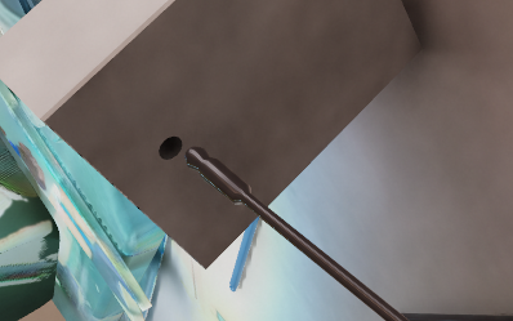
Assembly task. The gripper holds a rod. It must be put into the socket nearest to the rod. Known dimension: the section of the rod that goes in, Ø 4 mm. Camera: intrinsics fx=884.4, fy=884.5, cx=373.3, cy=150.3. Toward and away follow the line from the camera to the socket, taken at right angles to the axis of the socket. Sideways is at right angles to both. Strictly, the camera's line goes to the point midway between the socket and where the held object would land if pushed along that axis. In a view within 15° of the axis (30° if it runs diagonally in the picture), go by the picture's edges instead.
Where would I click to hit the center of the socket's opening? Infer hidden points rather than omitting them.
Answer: (170, 148)

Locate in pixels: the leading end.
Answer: (190, 153)

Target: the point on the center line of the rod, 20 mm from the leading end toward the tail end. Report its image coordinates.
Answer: (269, 216)

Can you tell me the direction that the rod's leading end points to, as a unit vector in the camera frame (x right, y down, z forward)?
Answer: [-0.69, -0.47, 0.55]

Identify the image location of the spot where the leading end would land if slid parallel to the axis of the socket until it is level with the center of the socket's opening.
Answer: (150, 117)

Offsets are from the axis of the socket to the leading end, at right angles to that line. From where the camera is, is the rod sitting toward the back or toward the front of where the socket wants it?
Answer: front

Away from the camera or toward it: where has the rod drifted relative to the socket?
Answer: Toward it

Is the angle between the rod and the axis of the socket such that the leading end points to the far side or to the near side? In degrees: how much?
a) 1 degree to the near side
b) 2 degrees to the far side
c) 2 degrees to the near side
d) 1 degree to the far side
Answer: c

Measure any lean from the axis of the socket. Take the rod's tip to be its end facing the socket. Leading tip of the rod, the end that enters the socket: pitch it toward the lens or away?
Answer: Away

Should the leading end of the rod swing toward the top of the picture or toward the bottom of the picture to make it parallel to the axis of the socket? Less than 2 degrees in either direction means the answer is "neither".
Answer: neither

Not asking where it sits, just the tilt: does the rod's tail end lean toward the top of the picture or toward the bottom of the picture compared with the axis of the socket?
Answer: Up

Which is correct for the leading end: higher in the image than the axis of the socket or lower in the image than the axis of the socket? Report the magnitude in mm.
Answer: 2 mm higher
